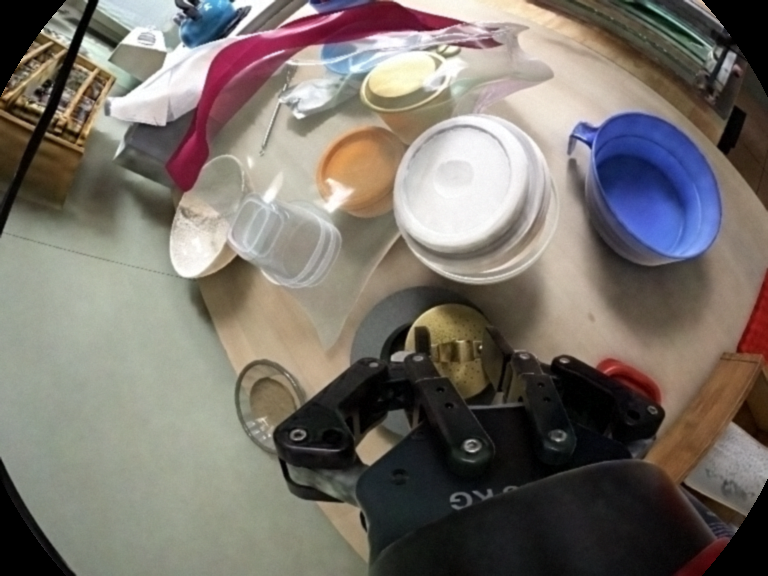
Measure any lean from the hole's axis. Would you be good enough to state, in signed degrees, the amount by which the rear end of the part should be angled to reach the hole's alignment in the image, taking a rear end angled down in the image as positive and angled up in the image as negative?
+8°
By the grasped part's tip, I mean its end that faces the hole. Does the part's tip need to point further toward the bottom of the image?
No
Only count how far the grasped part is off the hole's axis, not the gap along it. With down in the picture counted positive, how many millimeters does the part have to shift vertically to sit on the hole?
9.6 mm
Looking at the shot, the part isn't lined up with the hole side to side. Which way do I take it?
Left
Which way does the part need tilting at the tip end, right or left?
Right
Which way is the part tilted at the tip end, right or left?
Left
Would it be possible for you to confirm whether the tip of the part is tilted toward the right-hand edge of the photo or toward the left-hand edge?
It is tilted toward the left-hand edge.
